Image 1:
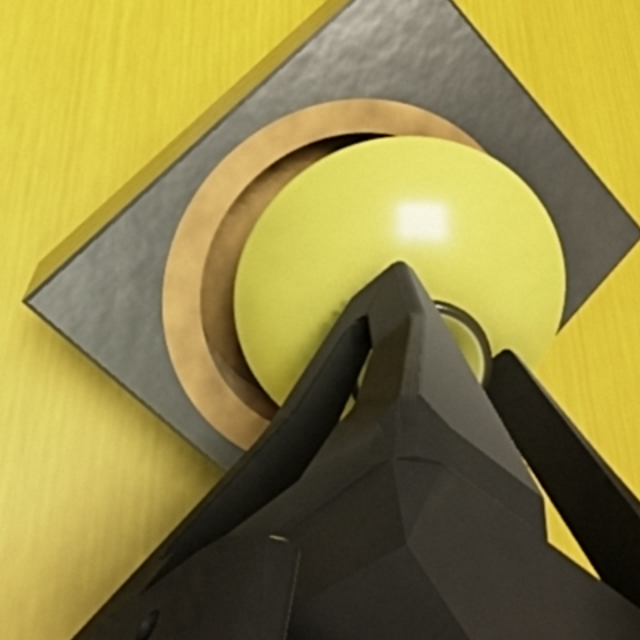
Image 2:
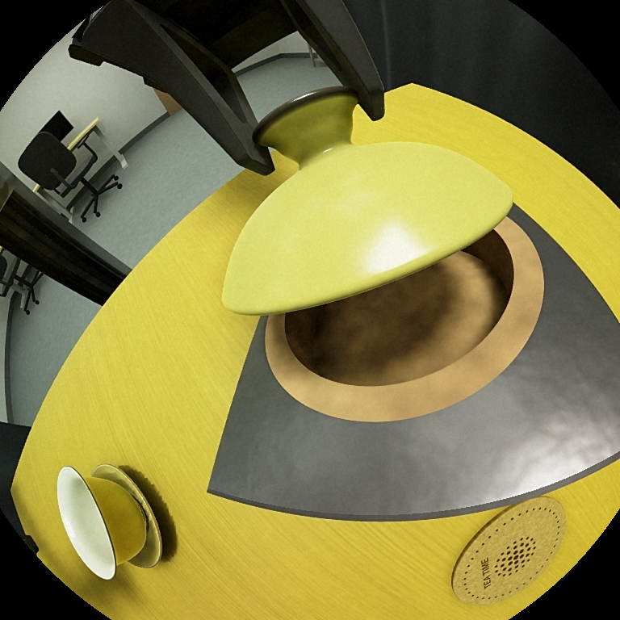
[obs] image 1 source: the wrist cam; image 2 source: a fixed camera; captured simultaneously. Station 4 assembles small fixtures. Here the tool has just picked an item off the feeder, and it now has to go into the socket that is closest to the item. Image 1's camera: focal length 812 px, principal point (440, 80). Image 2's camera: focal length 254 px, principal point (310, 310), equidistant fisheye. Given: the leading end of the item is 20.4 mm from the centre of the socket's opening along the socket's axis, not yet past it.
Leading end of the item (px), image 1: (403, 294)
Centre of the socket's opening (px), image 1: (359, 285)
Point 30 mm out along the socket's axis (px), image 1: (395, 324)
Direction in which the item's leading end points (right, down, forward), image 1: [-0.15, -0.19, 0.97]
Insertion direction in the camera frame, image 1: [-0.35, -0.05, 0.94]
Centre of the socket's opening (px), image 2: (387, 271)
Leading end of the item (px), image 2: (359, 228)
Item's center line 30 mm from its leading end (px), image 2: (309, 123)
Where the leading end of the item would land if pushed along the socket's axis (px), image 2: (386, 284)
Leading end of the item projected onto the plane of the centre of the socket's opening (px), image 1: (379, 271)
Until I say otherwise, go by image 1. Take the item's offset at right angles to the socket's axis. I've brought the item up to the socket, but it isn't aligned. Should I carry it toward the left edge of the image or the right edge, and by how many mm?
The left edge, 5 mm
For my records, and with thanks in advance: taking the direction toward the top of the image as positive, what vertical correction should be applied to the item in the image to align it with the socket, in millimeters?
-3 mm
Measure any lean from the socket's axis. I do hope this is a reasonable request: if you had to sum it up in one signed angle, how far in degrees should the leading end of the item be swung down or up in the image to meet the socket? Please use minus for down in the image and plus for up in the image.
-7.9°
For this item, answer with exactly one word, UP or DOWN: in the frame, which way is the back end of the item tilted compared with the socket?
DOWN
